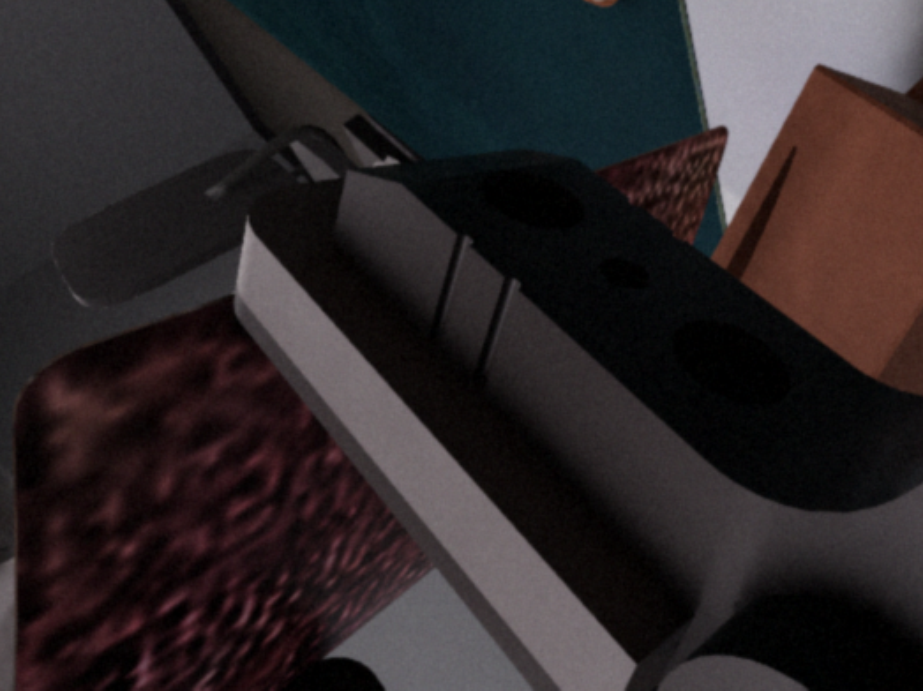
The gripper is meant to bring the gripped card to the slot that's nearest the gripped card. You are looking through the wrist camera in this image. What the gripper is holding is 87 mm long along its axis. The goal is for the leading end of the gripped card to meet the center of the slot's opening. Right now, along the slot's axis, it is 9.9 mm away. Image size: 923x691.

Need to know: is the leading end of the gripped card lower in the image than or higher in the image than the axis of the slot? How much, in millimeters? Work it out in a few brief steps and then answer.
Leading end at (667, 290), slot at (713, 309)
Gap along the axis ≈ 9.9 mm
Pushed straight in, it lands at (710, 291)
Its miss has a component of 18.0 px toward the top of the picture
Scale that way ≈ 6.35 px/mm
Offset = 18.0 / 6.35 = 2.8 mm
=> Higher, 2.8 mm
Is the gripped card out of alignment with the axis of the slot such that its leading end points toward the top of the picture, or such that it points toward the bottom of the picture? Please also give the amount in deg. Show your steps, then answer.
Leading end at (667, 290)
50 mm back along its center line: (427, 444)
If it were straight, that would be at (349, 283)
The difference has a component of 156.7 px toward the bottom of the picture
At about 9.62 px/mm, that's 156.7 / 9.62 = 16.3 mm
Its tail end leans asin(16.3 / 50) = 19° that way, so its leading end points toward the top of the picture
=> Up, 19°
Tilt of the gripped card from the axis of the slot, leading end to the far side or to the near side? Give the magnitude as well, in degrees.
Far side, 14°
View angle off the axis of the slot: 41°
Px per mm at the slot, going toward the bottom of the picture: 6.4
